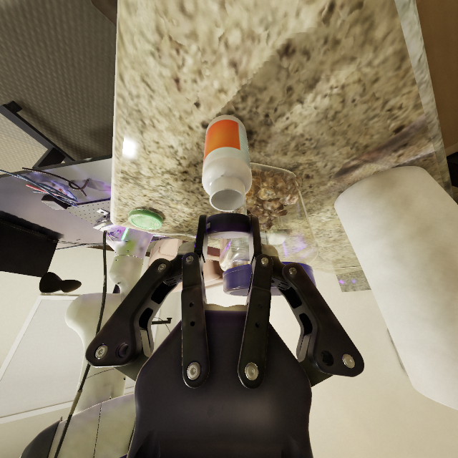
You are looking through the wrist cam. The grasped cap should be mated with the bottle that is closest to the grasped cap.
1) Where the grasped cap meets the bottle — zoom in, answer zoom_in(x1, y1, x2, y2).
zoom_in(180, 170, 280, 270)
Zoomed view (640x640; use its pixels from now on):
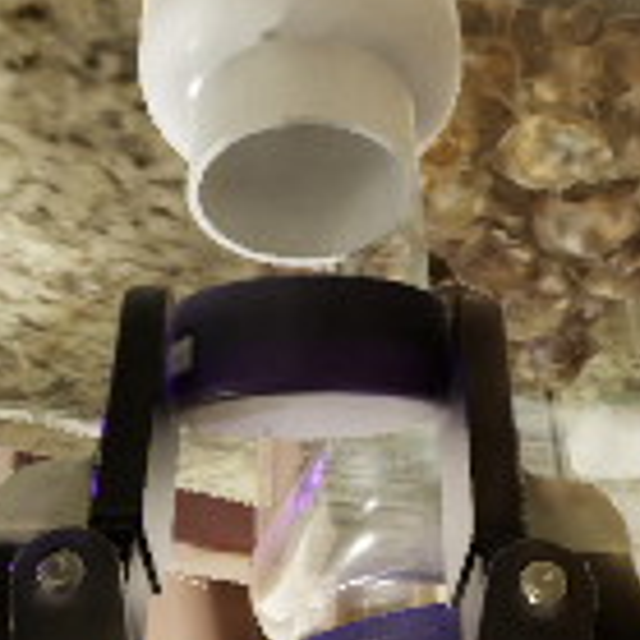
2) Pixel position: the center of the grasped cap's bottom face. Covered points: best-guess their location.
[307, 316]
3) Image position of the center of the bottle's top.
[303, 198]
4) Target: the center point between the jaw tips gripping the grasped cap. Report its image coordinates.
[311, 327]
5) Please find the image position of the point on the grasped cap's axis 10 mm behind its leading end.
[308, 384]
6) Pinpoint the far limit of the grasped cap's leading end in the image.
[307, 350]
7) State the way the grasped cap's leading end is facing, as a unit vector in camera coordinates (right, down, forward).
[-0.02, -0.98, 0.22]
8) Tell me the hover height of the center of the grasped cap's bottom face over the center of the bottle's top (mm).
17.0 mm
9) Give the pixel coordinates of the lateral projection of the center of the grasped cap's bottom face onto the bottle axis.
[305, 296]
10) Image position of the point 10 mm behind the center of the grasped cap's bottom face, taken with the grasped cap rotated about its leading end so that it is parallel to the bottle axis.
[308, 377]
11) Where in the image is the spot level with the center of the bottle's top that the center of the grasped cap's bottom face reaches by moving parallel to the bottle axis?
[305, 220]
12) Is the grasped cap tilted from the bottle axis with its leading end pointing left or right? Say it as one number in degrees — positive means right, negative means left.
0
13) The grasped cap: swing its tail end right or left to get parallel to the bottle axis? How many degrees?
0°
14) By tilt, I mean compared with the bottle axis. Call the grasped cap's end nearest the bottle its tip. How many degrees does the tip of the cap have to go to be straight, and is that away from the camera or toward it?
16°, away from the camera
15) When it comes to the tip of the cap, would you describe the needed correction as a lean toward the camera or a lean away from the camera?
Away
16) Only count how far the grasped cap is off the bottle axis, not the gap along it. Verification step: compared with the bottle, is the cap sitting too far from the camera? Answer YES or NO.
YES
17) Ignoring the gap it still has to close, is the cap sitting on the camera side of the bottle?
No
